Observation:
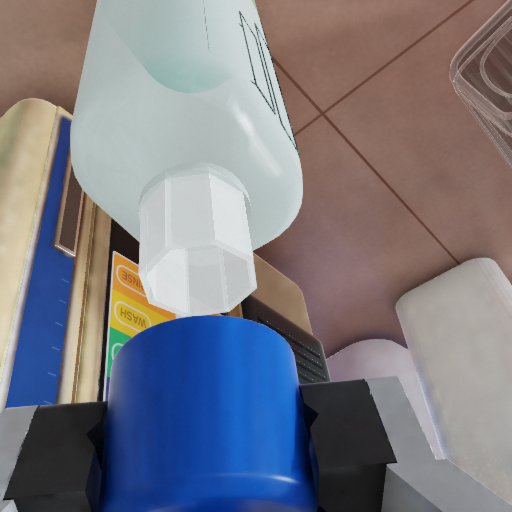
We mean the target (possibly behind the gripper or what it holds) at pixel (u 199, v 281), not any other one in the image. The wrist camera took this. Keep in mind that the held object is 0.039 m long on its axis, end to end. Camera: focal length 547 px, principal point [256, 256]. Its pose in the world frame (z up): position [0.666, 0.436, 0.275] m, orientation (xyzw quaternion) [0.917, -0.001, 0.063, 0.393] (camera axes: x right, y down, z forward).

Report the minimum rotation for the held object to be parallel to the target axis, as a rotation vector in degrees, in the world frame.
[-1, 1, 0]

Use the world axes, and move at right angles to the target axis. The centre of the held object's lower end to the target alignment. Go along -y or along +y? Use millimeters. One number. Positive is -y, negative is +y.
5.5

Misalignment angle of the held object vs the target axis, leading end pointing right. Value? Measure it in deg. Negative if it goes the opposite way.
1

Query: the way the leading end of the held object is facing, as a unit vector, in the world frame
[0.02, 0.01, -1.00]

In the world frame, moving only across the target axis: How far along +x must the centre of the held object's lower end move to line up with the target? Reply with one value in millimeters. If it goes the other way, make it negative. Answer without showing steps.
0.1

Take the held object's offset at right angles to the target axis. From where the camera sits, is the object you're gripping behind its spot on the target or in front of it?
In front

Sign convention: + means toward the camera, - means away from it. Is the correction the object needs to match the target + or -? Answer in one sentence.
The correction is -.

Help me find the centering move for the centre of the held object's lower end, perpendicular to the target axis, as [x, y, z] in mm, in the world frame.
[0.1, -5.5, 0.0]

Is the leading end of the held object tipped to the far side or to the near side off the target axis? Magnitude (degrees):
near side, 1 degree
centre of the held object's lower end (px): [204, 367]
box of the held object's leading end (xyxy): [111, 312, 294, 410]
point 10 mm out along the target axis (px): [201, 322]
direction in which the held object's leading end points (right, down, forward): [-0.10, -0.73, 0.68]
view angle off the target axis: 49 degrees
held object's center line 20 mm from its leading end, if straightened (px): [212, 494]
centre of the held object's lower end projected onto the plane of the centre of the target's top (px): [198, 262]
